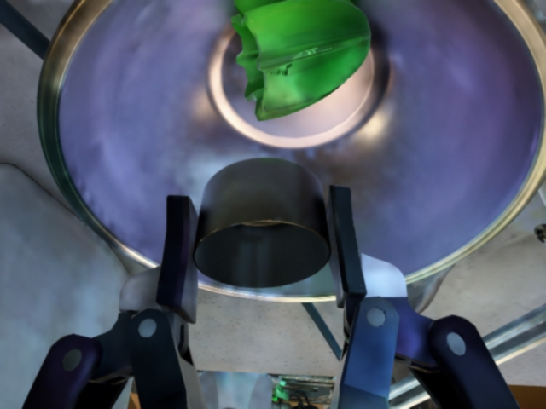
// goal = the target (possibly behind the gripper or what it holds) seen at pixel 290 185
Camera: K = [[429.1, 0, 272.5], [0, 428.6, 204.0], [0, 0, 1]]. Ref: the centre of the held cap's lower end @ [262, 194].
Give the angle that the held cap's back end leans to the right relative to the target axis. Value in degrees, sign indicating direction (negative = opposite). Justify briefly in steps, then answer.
Leading end at [262, 194]
20 mm back along its center line: [264, 243]
If it were straight, that would be at [259, 239]
The difference has a component of 5.2 px to the right
At about 3.11 px/mm, that's 5.2 / 3.11 = 1.7 mm
Its back end leans asin(1.7 / 20) = 5° that way, so its leading end points to the left
=> 5

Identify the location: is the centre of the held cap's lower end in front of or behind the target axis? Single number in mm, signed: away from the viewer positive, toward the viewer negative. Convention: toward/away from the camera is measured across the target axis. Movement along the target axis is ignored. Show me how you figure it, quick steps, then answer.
Leading end at [262, 194], target at [290, 185]
Gap along the axis ≈ 21.8 mm
Pushed straight in, it lands at [266, 153]
Its miss has a component of 30.9 px toward the viewer
Scale that way ≈ 1.82 px/mm
Offset = 30.9 / 1.82 = 17.0 mm
=> -17.0

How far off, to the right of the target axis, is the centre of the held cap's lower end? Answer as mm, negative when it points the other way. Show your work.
Leading end at [262, 194], target at [290, 185]
Gap along the axis ≈ 21.8 mm
Pushed straight in, it lands at [266, 153]
Its miss has a component of 25.6 px to the left
Scale that way ≈ 2.51 px/mm
Offset = 25.6 / 2.51 = 10.2 mm
=> -10.2

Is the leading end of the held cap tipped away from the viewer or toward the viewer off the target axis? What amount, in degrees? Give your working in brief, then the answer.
If it were straight, the held cap would be seen about 47° from end-on
It's seen about 52° from end-on
Its back end leans 52 - 47 = 5° away from the viewer, so its leading end points toward the viewer
=> Toward, 5°
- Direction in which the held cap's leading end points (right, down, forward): [-0.04, -0.80, 0.60]
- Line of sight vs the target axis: 45°
